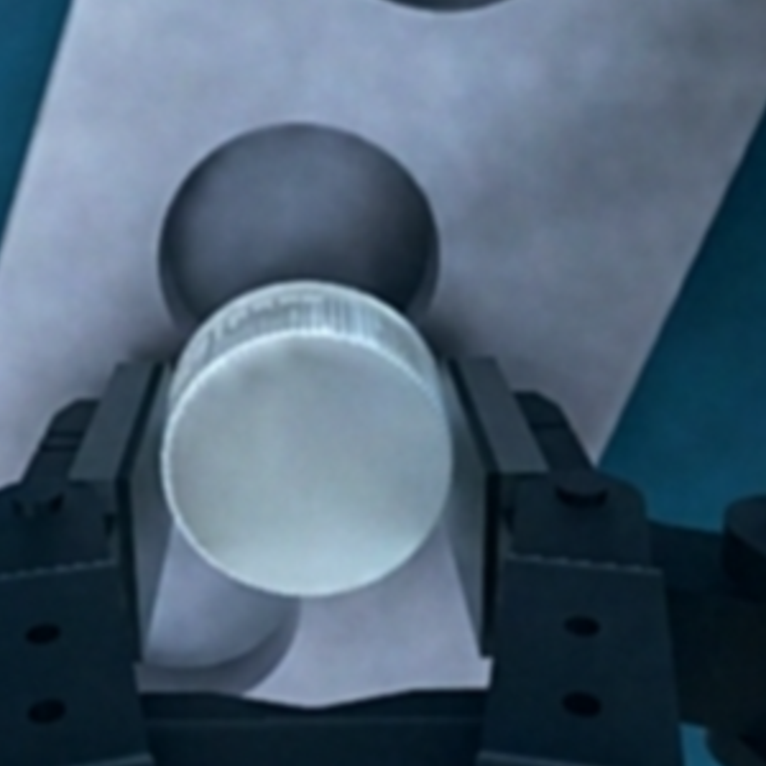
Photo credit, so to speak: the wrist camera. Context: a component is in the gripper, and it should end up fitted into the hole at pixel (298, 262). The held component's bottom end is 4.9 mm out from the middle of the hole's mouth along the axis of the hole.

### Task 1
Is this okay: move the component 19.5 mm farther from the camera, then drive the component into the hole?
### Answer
No. That move goes the wrong way. Shift the component 19.5 mm closer to the camera. Then slide it straight in.
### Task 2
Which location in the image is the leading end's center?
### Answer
(306, 412)
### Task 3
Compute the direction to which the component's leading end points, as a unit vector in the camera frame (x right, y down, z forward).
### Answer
[0.02, -0.28, 0.96]
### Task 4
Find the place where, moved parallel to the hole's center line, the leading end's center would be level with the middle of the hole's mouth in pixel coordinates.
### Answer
(305, 398)
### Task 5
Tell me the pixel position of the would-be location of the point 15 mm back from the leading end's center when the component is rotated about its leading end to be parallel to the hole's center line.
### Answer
(308, 461)
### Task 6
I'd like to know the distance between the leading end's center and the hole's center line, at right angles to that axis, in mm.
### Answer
19.5 mm
